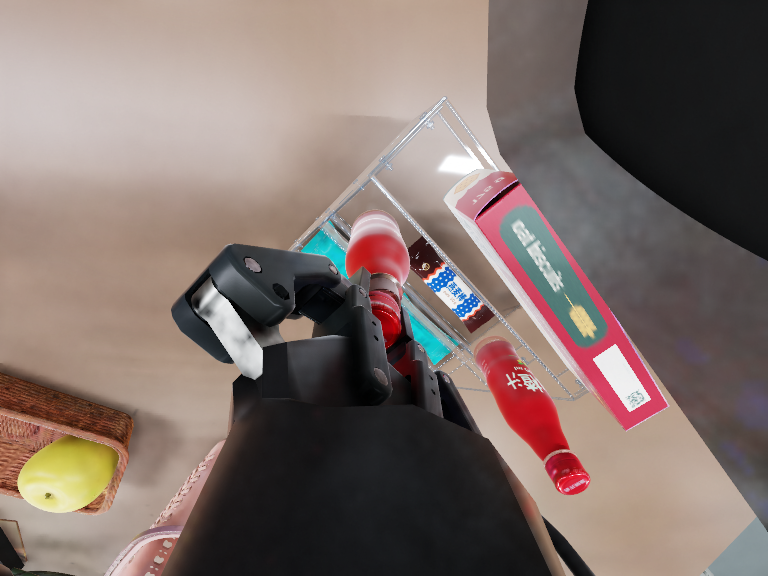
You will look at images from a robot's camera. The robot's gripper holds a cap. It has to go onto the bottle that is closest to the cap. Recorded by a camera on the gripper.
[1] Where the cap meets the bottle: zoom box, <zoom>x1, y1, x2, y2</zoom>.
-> <zoom>330, 250, 440, 360</zoom>
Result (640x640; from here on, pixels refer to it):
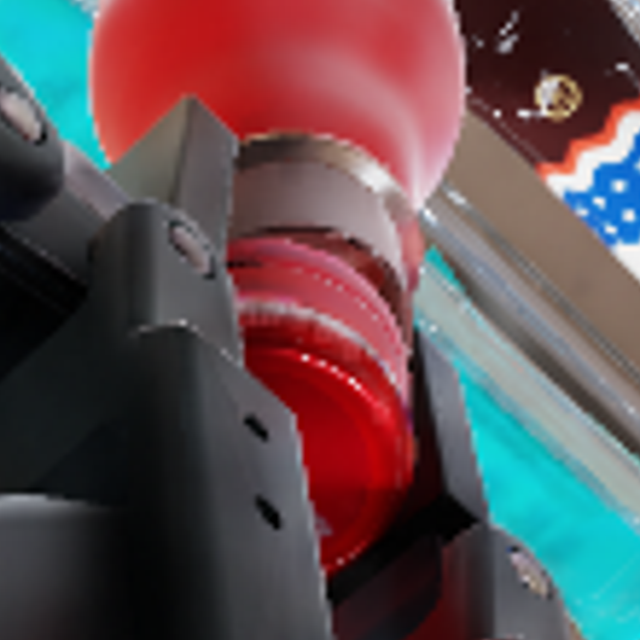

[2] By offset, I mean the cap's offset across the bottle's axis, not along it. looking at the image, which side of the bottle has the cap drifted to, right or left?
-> left

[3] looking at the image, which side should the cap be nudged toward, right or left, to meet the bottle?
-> right

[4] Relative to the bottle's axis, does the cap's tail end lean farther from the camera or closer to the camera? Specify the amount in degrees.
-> Closer, 1°

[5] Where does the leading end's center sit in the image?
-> (258, 368)

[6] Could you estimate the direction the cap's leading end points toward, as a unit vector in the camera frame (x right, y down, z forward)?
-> [-0.01, -0.39, 0.92]

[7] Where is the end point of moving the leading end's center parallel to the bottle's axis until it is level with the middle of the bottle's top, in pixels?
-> (257, 333)
